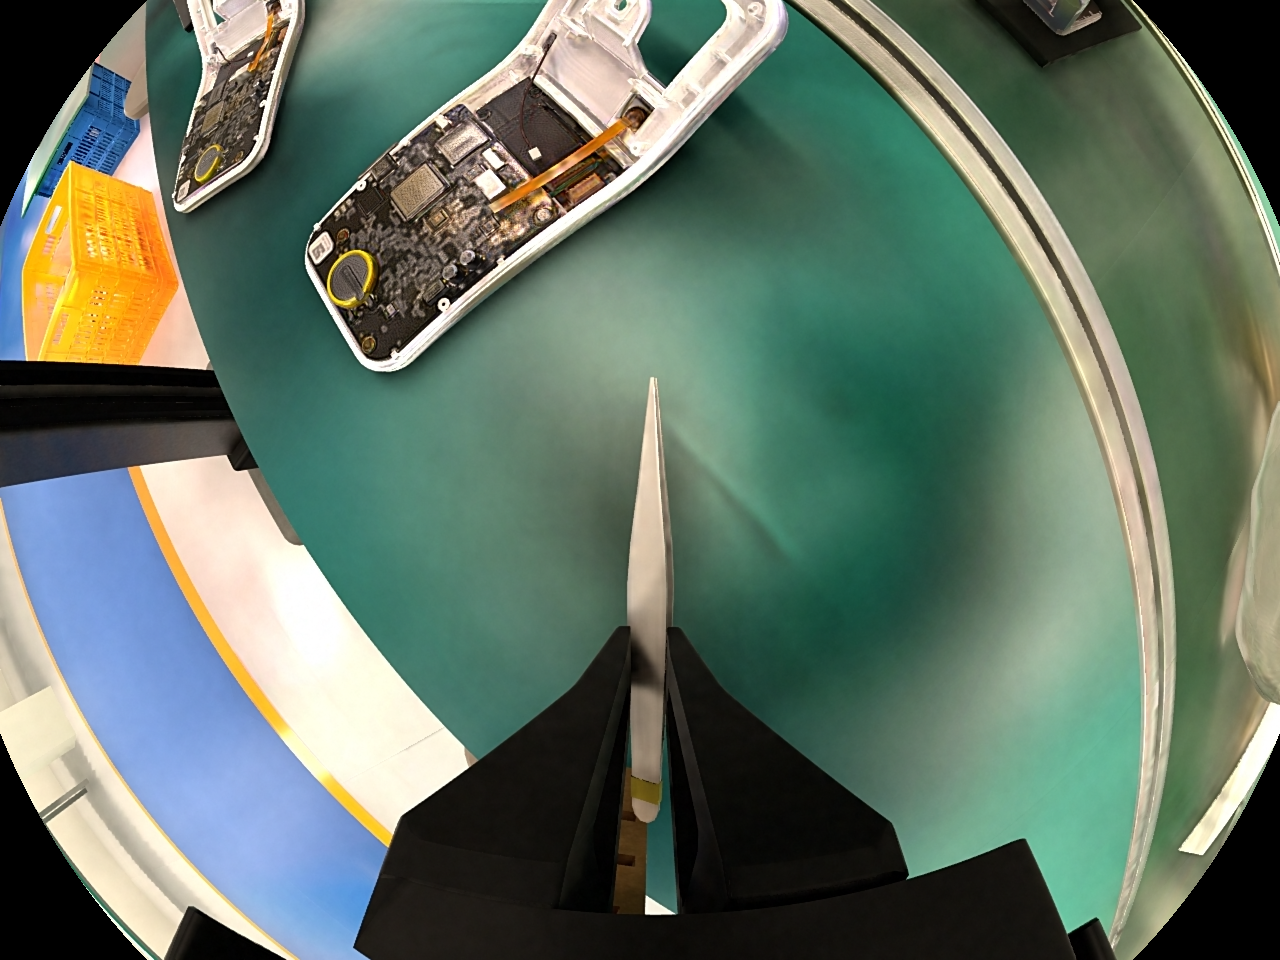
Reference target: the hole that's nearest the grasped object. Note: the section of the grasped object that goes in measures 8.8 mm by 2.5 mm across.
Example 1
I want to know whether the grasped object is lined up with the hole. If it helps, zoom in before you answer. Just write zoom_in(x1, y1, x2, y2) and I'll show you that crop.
zoom_in(580, 730, 750, 900)
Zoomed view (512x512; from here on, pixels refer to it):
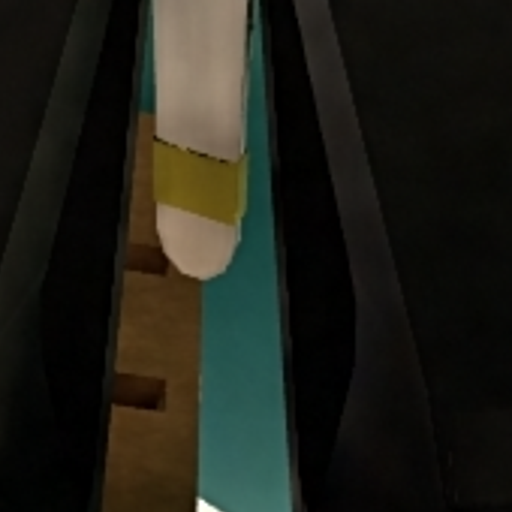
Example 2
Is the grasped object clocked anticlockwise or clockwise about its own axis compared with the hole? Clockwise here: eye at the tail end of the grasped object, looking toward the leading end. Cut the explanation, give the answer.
Clockwise
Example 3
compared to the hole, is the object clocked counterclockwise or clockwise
clockwise
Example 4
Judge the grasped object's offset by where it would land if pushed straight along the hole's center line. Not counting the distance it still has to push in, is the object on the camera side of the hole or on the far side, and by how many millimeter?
On the far side, 5.5 mm.
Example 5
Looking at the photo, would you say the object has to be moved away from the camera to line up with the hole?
No
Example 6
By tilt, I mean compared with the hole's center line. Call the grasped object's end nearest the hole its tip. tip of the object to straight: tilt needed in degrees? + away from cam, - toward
-3.5°
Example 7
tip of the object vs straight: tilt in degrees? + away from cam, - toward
+3.5°
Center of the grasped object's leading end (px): [197, 269]
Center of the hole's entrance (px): [114, 388]
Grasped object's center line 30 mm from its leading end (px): [199, 59]
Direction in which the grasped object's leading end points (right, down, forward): [0.00, 0.99, 0.14]
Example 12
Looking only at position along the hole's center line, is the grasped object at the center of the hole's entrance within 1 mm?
No
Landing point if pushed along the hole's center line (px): [163, 363]
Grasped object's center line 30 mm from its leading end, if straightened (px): [267, 60]
